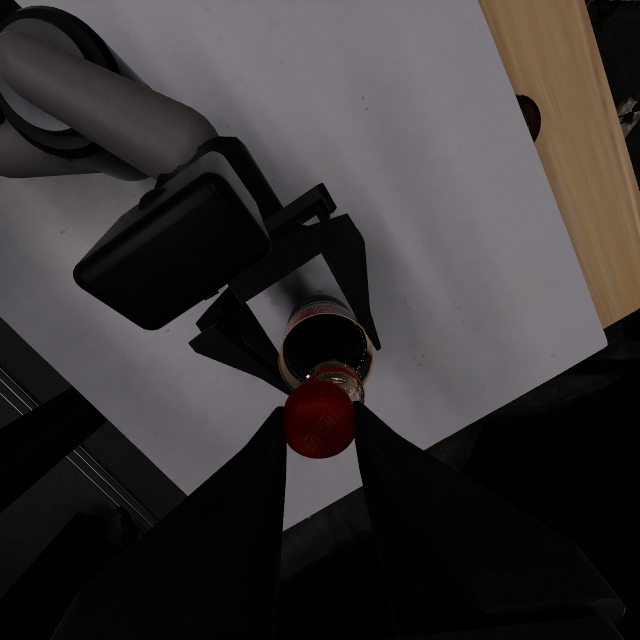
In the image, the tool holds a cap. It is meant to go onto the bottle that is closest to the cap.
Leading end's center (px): (318, 410)
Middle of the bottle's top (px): (336, 412)
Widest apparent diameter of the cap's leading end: 69 px
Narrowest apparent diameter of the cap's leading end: 59 px
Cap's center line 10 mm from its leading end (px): (320, 426)
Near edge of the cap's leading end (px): (314, 380)
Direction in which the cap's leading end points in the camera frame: [-0.06, -0.29, 0.96]
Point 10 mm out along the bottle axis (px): (338, 427)
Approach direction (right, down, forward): [-0.05, -0.25, 0.97]
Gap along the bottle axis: 1 mm
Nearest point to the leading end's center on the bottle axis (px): (336, 414)
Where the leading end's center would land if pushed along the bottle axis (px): (318, 409)
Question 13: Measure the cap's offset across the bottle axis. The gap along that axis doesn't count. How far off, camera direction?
3 mm too close to the camera.
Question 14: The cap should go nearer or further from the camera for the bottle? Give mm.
Further, 3 mm.
